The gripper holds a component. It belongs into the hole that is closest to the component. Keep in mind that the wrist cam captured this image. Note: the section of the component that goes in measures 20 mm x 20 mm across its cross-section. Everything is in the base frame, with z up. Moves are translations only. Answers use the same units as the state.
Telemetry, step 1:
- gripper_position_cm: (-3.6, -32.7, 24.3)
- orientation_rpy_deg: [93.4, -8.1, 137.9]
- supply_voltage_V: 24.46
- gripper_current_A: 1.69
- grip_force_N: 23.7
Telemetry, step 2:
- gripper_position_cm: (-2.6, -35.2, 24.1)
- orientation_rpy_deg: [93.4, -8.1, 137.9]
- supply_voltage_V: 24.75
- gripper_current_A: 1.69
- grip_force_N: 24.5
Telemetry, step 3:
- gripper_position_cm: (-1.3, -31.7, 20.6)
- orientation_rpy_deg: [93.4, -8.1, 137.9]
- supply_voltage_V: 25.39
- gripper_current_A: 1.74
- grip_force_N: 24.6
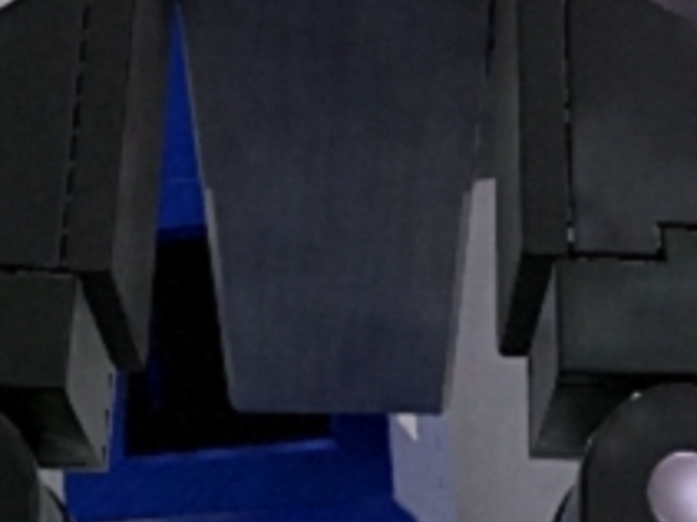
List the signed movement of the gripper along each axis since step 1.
(2.3, 1.0, -3.7)
